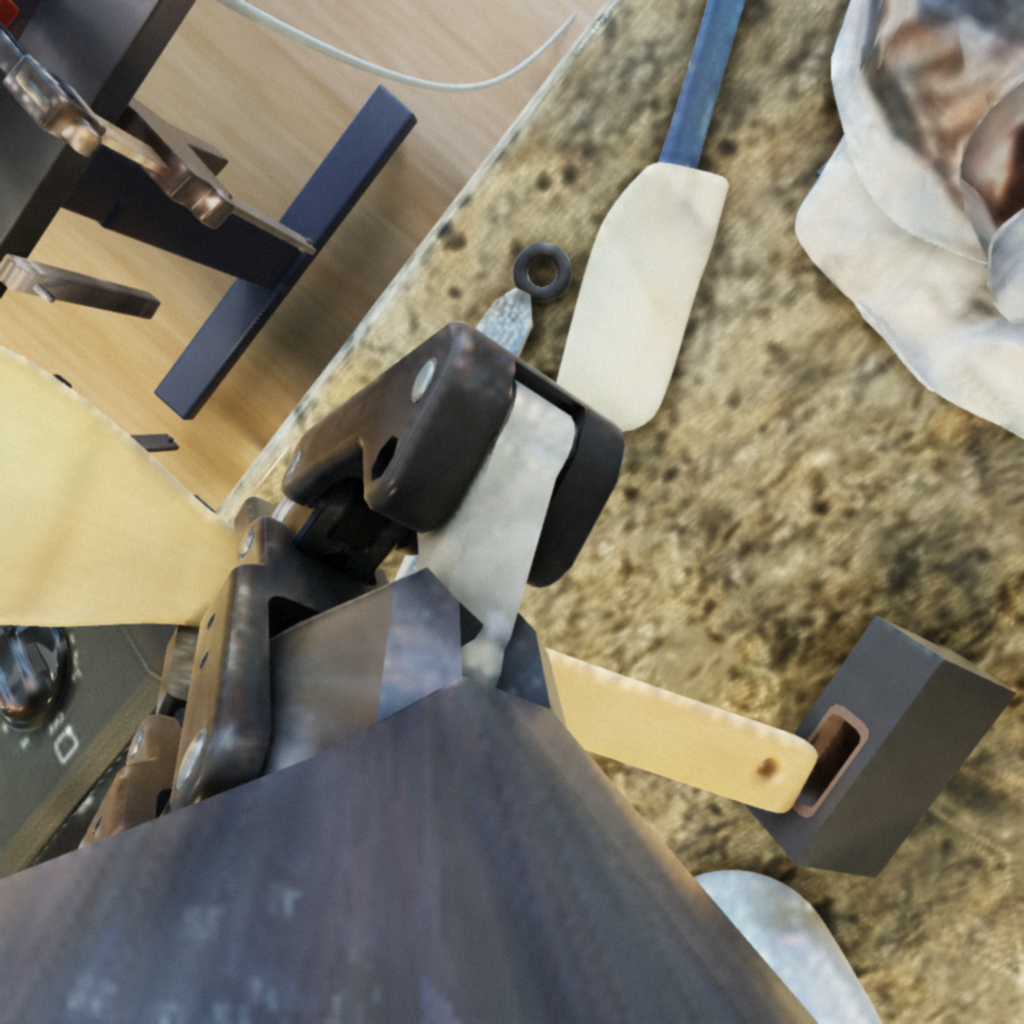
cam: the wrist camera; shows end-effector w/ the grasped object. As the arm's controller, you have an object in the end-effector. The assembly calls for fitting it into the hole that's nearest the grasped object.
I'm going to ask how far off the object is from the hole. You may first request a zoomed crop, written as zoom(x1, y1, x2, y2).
zoom(560, 530, 970, 940)
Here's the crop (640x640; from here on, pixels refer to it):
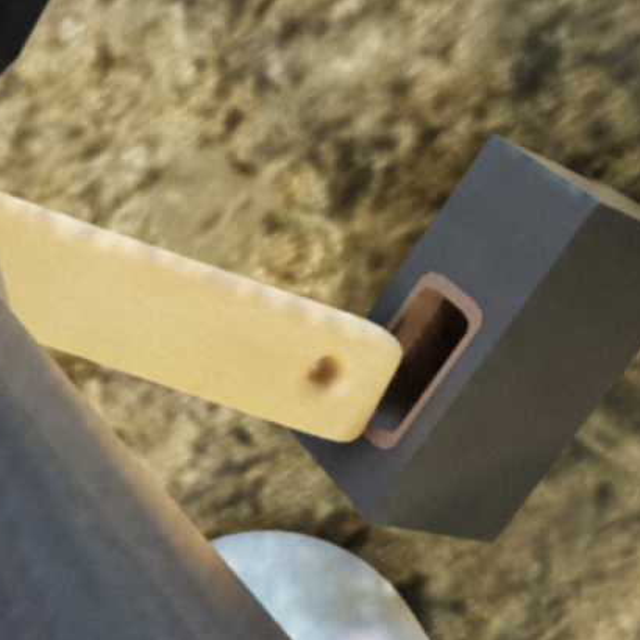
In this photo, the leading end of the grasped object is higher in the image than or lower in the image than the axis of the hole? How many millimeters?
7.8 mm lower
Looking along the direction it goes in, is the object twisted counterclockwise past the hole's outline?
Yes.
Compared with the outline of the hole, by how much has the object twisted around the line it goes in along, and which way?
Anticlockwise, 7°.
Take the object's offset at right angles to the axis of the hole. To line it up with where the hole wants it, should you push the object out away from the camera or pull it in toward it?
Pull in
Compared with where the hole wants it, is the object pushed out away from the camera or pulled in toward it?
Pushed out
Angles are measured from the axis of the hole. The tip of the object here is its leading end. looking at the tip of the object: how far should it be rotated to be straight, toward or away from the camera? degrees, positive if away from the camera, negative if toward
+6°
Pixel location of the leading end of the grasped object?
[372, 387]
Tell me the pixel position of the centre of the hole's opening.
[408, 359]
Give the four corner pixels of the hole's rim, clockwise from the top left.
[426, 281], [474, 322], [389, 440], [346, 394]
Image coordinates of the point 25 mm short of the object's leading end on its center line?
[290, 359]
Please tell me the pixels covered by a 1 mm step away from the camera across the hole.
4.3
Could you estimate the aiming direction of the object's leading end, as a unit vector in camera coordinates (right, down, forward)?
[0.85, 0.38, 0.37]
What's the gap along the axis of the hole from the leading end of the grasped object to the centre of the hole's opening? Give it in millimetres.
2.2 mm
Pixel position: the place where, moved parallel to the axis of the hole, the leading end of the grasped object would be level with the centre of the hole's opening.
[378, 389]
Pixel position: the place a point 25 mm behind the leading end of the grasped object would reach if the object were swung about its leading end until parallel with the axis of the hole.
[299, 369]
